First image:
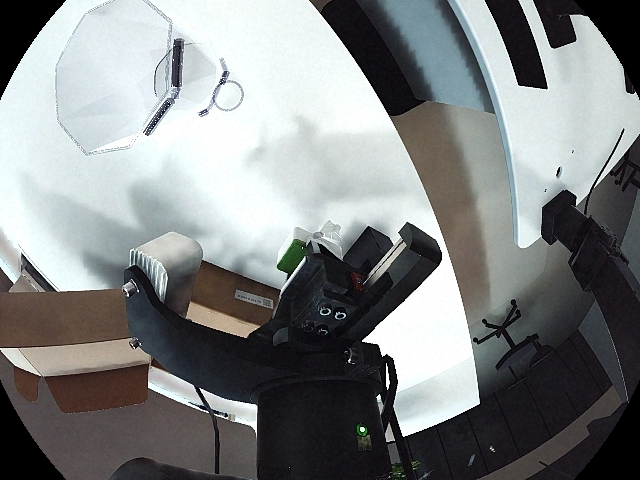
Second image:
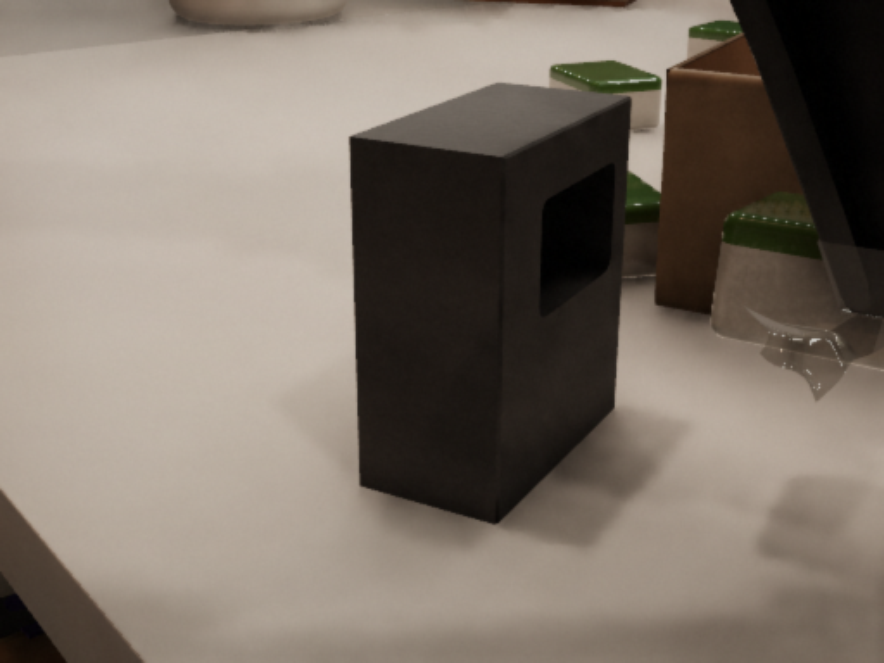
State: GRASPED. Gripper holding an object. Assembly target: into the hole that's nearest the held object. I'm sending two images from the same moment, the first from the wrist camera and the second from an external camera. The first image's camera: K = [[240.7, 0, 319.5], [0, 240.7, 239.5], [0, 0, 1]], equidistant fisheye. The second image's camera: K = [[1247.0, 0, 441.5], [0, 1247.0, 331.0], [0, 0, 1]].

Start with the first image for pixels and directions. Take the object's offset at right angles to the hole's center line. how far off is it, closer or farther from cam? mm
closer, 2.0 mm

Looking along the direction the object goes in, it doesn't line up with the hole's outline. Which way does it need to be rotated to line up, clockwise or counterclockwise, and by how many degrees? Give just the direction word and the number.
counterclockwise 7

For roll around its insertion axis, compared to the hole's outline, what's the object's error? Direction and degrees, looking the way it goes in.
Clockwise 7°

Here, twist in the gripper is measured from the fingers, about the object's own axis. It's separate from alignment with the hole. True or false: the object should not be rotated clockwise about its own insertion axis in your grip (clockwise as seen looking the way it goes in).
True
